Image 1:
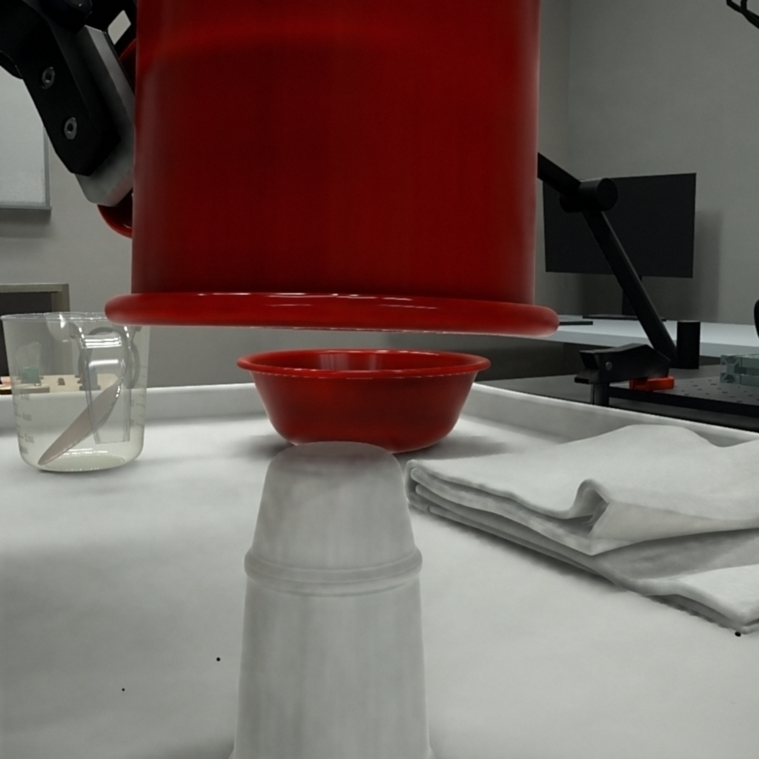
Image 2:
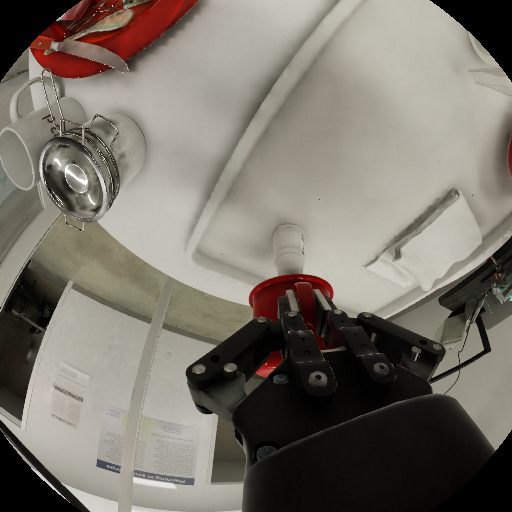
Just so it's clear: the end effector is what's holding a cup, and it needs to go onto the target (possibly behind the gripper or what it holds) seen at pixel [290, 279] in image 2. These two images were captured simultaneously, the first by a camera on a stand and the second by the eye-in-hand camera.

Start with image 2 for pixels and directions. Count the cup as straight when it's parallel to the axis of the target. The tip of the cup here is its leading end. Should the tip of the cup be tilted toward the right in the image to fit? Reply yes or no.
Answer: yes
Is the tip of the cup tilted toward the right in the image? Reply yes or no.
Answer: no
